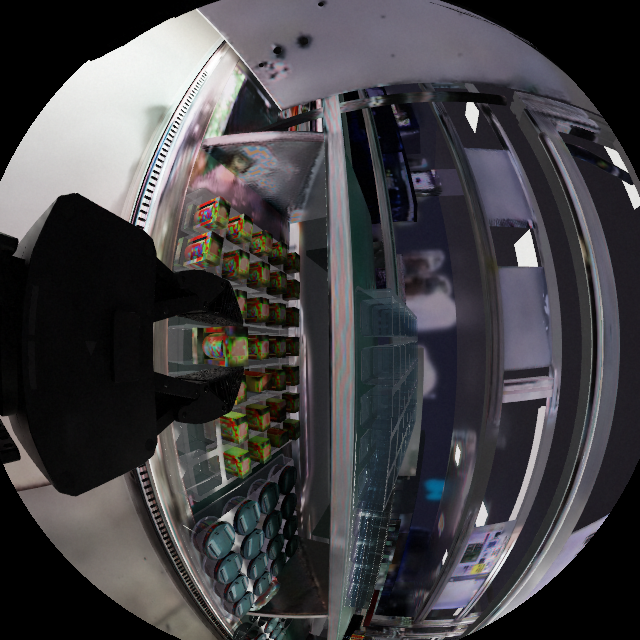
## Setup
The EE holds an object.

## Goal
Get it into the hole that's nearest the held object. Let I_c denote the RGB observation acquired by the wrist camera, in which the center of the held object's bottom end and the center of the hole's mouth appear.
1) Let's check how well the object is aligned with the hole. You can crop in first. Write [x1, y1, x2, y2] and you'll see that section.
[160, 270, 290, 400]
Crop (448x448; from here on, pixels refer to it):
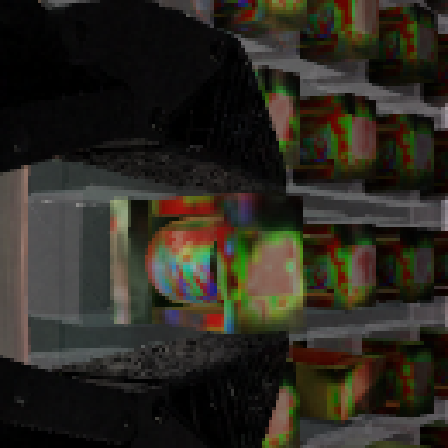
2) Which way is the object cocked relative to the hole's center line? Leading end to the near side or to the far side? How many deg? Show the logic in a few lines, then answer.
Leading end at (156, 260)
50 mm back along its center line: (267, 263)
If it were straight, that would be at (294, 264)
The difference has a component of 24.4 px to the near side
At about 2.6 px/mm, that's 24.4 / 2.6 = 9.4 mm
Its rear end leans asin(9.4 / 50) = 11° that way, so its leading end points to the far side
Final answer: 11° to the far side
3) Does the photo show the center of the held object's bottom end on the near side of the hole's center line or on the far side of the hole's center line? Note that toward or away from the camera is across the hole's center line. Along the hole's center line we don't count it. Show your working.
Leading end at (156, 260), hole at (133, 258)
Gap along the axis ≈ 15.7 mm
Pushed straight in, it lands at (121, 259)
Its miss has a component of 12.0 px to the near side
Scale that way ≈ 2.51 px/mm
Offset = 12.0 / 2.51 = 4.8 mm
Final answer: Near side
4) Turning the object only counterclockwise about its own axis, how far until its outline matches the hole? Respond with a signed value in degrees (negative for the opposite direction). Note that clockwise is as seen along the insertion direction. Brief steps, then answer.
Across its leading end, its midline runs from (156, 213) to (157, 307)
Matched to the hole, that would run from (157, 213) to (156, 307)
So it's rolled about 2° counterclockwise
Final answer: -2
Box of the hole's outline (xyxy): [81, 183, 182, 330]
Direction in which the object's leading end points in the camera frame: [-0.86, 0.06, 0.51]
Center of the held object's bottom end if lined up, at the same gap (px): (169, 260)
